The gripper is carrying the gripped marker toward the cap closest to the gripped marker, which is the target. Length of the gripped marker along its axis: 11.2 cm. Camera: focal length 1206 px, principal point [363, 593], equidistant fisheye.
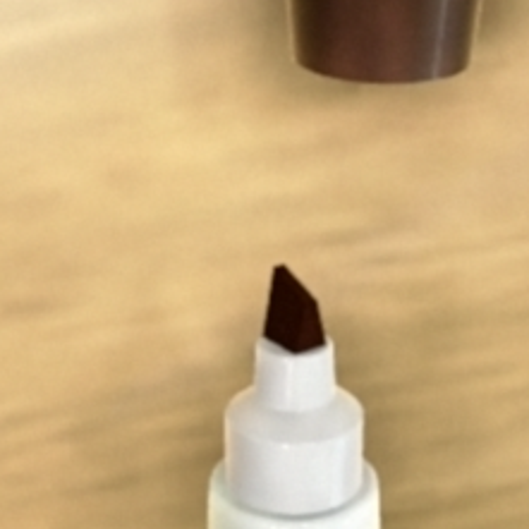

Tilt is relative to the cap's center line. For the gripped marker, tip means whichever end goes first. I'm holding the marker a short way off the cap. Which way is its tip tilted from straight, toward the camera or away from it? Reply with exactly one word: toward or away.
away
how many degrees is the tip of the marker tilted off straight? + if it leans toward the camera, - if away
-6°
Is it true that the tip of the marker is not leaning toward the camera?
Yes
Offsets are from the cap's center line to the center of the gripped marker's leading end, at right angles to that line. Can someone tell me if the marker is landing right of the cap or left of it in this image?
It's landing left of it.
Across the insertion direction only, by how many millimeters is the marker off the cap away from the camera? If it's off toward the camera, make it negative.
-8.9 mm
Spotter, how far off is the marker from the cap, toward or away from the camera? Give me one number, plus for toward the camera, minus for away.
+8.9 mm
